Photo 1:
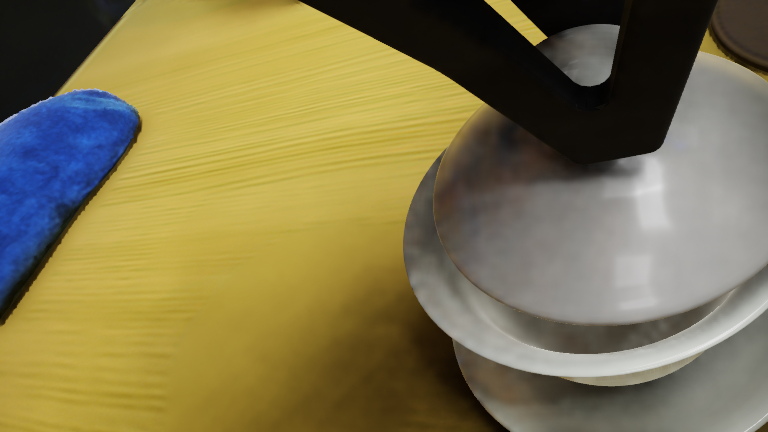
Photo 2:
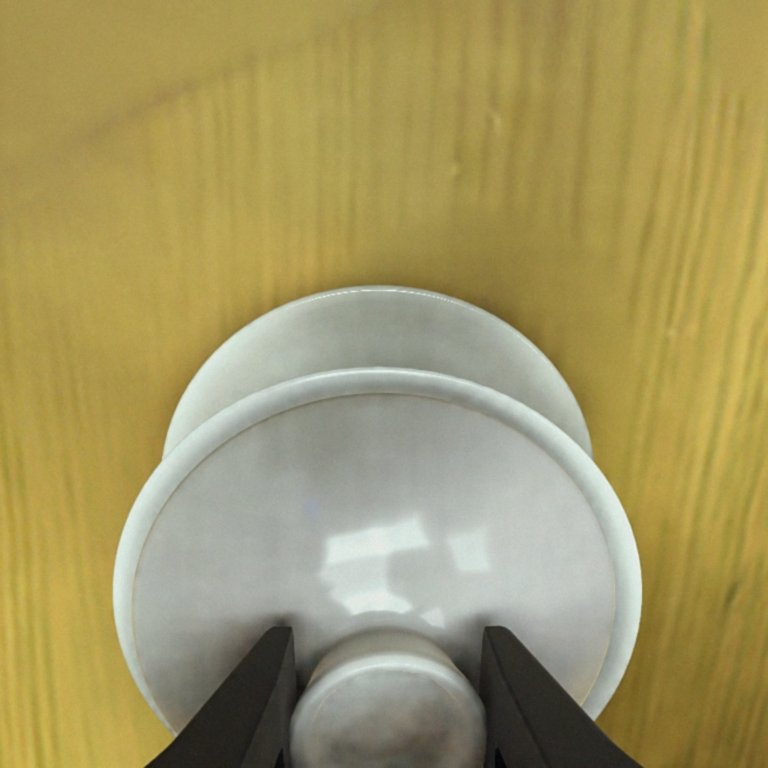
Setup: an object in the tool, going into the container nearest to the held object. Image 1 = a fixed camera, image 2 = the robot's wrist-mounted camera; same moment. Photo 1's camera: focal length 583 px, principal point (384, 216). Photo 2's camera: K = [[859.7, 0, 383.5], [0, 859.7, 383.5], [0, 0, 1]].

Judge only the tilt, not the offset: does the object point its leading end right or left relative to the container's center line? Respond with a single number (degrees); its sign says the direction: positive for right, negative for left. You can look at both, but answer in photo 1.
-1.1
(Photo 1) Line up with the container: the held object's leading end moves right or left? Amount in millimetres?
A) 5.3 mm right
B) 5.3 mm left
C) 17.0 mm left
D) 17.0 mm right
B
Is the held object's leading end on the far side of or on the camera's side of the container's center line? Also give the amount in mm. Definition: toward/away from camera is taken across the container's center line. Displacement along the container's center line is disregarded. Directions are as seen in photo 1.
Camera's side, 1.1 mm
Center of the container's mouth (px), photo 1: (579, 195)
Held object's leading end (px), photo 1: (599, 170)
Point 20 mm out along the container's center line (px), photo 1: (561, 132)
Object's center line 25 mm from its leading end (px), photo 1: (581, 83)
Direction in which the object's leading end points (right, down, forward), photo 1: [0.40, 0.58, 0.71]
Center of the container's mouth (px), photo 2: (376, 616)
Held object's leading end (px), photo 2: (376, 616)
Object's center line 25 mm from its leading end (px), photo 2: (387, 726)
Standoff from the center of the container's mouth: 7.6 mm
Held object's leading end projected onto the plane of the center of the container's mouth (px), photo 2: (376, 588)
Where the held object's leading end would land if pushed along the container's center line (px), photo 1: (604, 193)
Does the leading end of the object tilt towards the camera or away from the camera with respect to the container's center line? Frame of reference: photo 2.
Away
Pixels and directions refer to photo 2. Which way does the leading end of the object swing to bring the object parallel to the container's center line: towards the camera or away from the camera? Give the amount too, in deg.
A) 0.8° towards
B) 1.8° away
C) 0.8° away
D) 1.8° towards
D
